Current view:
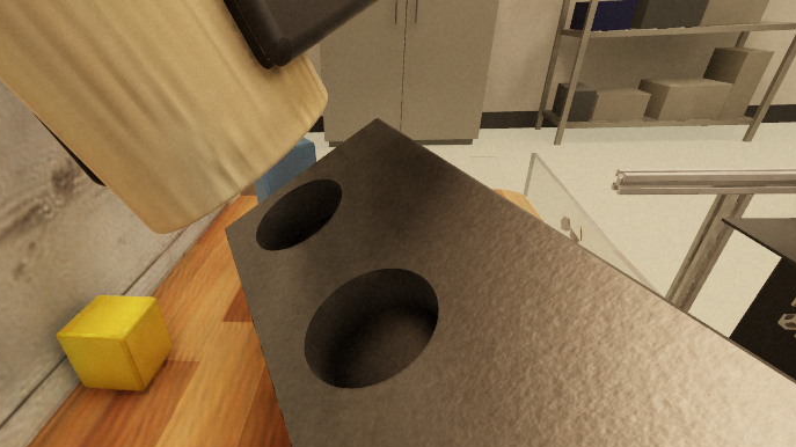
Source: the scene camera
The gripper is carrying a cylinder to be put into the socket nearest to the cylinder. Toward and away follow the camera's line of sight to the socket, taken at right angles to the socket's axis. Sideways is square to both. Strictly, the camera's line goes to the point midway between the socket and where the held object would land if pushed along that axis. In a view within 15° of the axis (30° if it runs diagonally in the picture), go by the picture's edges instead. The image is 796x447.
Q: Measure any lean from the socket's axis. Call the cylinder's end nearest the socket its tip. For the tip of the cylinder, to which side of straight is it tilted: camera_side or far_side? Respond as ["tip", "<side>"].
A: ["tip", "camera_side"]

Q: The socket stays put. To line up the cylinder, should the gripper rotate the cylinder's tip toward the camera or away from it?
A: Rotate the tip 8.0° away from the camera.

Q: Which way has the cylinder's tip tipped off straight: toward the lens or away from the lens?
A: Toward the lens, by 8.0°.

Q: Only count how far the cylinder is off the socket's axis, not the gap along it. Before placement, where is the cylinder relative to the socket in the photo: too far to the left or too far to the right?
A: It's too far to the left.

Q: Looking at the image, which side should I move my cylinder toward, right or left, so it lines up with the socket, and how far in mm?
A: Right, 1.4 mm

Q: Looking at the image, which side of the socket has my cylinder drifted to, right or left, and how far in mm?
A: Left, 1.4 mm

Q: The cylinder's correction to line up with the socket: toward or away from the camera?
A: Away

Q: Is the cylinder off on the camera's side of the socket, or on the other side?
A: the camera's side
